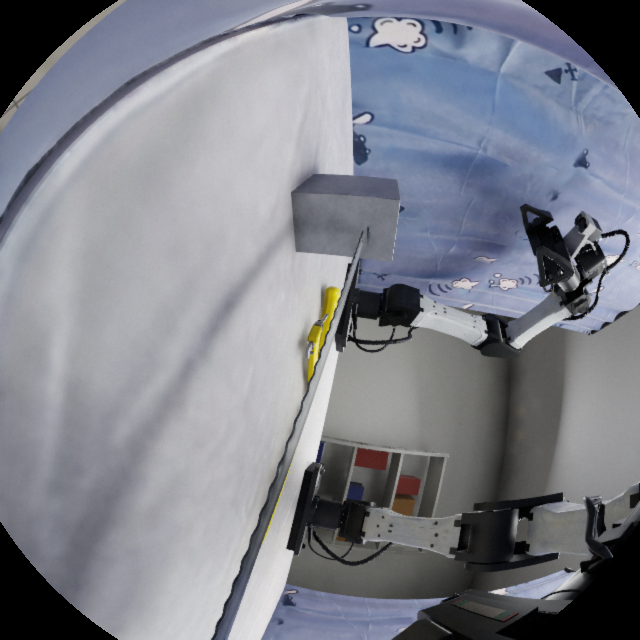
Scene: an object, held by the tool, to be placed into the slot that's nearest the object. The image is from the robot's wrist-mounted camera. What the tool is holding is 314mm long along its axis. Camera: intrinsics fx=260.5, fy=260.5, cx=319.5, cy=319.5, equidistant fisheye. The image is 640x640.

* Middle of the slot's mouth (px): (368, 235)
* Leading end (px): (363, 235)
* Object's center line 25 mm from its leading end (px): (357, 253)
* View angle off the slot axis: 25 deg
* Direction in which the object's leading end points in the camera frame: [0.27, -0.66, 0.70]
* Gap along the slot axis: 2 mm
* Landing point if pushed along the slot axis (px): (363, 234)
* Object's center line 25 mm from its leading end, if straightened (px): (359, 254)
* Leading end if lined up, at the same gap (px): (367, 236)
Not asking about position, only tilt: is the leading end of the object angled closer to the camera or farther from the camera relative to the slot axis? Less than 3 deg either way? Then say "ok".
ok
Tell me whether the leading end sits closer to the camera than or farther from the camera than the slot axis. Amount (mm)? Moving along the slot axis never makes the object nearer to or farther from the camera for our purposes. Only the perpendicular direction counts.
0 mm
